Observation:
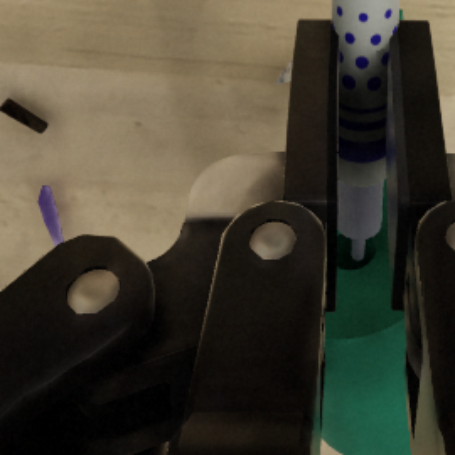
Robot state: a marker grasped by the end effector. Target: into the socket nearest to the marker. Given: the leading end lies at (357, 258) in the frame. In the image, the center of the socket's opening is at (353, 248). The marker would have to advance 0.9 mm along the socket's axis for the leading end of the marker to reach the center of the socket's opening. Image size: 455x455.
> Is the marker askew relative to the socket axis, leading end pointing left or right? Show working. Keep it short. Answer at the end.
Leading end at (357, 258)
50 mm back along its center line: (365, 15)
If it were straight, that would be at (300, 41)
The difference has a component of 70.6 px right
At about 6.36 px/mm, that's 70.6 / 6.36 = 11.1 mm
Its tail end leans asin(11.1 / 50) = 13° that way, so its leading end points left
=> left
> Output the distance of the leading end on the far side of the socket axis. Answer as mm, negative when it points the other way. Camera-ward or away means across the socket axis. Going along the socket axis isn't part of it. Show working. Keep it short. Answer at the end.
Leading end at (357, 258), socket at (353, 248)
Gap along the axis ≈ 0.9 mm
Pushed straight in, it lands at (358, 262)
Its miss has a component of 14.3 px towards the camera
Scale that way ≈ 4.59 px/mm
Offset = 14.3 / 4.59 = 3.1 mm
=> -3.1
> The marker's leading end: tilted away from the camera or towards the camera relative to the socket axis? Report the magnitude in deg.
4 degrees towards
